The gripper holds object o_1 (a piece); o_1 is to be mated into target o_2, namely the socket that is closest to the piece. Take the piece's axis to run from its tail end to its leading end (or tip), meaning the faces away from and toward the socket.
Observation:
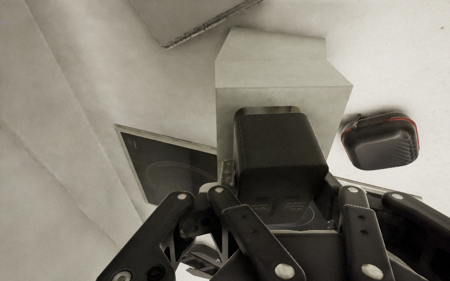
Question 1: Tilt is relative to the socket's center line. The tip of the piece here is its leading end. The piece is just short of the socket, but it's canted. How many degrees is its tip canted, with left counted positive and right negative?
-2°

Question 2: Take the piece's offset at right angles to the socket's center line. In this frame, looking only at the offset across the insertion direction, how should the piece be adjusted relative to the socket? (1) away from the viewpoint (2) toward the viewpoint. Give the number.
1

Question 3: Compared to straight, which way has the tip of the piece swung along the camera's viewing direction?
Toward the camera
